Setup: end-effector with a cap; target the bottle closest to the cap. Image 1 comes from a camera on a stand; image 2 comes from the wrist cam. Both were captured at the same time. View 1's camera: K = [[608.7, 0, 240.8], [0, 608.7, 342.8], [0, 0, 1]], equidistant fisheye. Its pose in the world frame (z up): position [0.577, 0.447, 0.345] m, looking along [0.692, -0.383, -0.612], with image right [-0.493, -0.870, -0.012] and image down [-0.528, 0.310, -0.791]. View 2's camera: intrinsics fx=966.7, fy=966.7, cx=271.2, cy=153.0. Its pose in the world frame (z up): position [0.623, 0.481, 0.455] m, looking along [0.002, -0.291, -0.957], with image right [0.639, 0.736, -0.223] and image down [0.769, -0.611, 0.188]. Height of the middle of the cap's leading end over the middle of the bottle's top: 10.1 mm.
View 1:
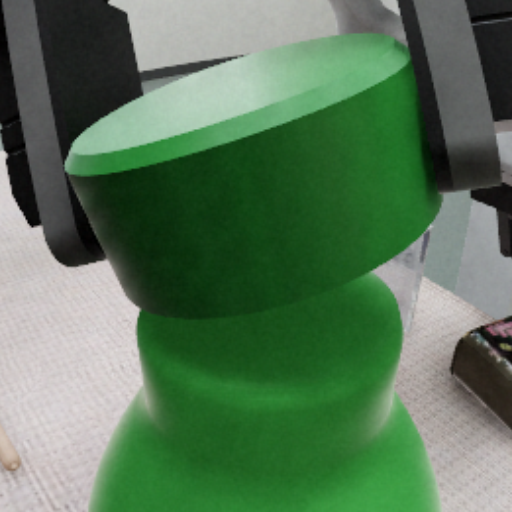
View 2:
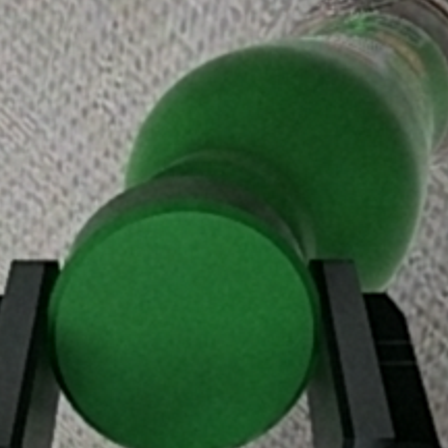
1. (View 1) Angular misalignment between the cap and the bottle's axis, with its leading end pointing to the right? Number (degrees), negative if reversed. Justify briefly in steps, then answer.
Leading end at (276, 219)
10 mm back along its center line: (250, 143)
If it were straight, that would be at (277, 140)
The difference has a component of 27.6 px to the left
At about 8.89 px/mm, that's 27.6 / 8.89 = 3.1 mm
Its tail end leans asin(3.1 / 10) = 18° that way, so its leading end points to the right
So: 18
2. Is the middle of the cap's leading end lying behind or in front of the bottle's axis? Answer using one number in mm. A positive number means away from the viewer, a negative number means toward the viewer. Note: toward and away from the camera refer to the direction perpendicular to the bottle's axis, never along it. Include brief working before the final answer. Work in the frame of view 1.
View 1: leading end at (276, 219), bottle at (270, 302)
View 2: leading end at (185, 296), bottle at (203, 260)
Let g be the gap along the axis, d the offset away from view 1's camera, and s the offset to the right in view 1
s ≈ 0.5 mm
In view 1 it looks 10.0 mm out along the axis: 0.83 g + 0.56 d = 10.0
In view 2 it looks 2.0 mm across the axis (right is positive): 0.78 d - 0.62 s = 2.0
Solving: g = 10.1 mm, d = 3.0 mm
So: 3.0
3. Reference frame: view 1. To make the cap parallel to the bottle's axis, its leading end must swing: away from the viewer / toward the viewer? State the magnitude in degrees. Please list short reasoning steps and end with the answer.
If it were straight, the cap would be seen about 64° from end-on
It's seen about 67° from end-on
Its tail end leans 67 - 64 = 3° away from the viewer, so its leading end points toward the viewer
So: 3° away
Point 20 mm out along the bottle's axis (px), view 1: (272, 149)
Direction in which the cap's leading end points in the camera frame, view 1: [0.32, 0.78, 0.53]
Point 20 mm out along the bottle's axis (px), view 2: (165, 299)
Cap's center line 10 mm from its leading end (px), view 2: (185, 318)
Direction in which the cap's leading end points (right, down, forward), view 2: [-0.09, -0.19, 0.98]
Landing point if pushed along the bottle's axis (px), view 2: (203, 277)
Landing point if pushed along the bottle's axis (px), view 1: (274, 290)
